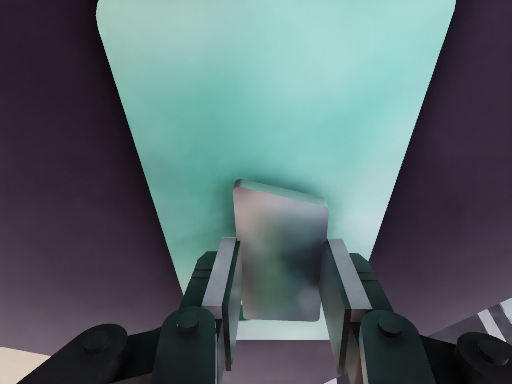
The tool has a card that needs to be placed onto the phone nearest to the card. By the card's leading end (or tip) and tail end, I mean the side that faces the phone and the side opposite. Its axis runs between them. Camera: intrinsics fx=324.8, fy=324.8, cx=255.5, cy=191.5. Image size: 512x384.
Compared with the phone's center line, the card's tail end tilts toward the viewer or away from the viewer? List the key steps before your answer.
Leading end at (280, 252)
10 mm back along its center line: (281, 271)
If it were straight, that would be at (282, 276)
The difference has a component of 4.0 px toward the viewer
At about 1.71 px/mm, that's 4.0 / 1.71 = 2.3 mm
Its tail end leans asin(2.3 / 10) = 13° that way, so its leading end points away from the viewer
Answer: toward
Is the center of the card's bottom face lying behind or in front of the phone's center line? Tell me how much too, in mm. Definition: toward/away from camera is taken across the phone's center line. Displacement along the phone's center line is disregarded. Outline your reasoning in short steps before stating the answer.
Leading end at (280, 252), phone at (270, 242)
Gap along the axis ≈ 8.0 mm
Pushed straight on, it lands at (279, 235)
Its miss has a component of 6.5 px toward the viewer
Scale that way ≈ 1.68 px/mm
Offset = 6.5 / 1.68 = 3.9 mm
Answer: in front, 3.9 mm
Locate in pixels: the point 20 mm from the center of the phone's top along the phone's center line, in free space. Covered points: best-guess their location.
(272, 288)
